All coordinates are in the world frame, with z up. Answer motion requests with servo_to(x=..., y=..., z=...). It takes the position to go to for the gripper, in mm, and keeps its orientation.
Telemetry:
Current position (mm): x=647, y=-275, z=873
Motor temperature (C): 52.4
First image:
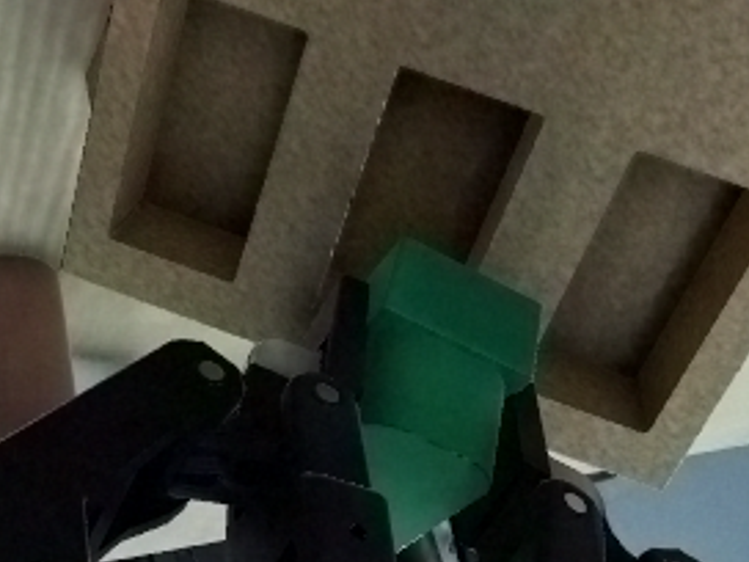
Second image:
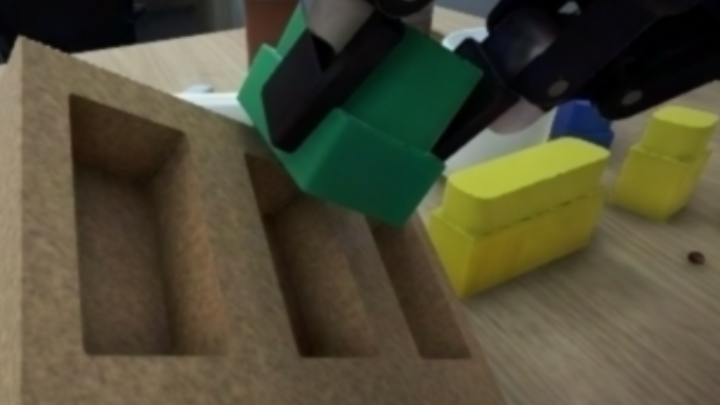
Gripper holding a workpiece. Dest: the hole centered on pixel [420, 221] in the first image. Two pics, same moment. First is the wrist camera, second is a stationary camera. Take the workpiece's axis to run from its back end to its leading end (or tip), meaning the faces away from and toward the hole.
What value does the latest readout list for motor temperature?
52.4 C

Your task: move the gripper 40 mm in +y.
servo_to(x=647, y=-235, z=873)
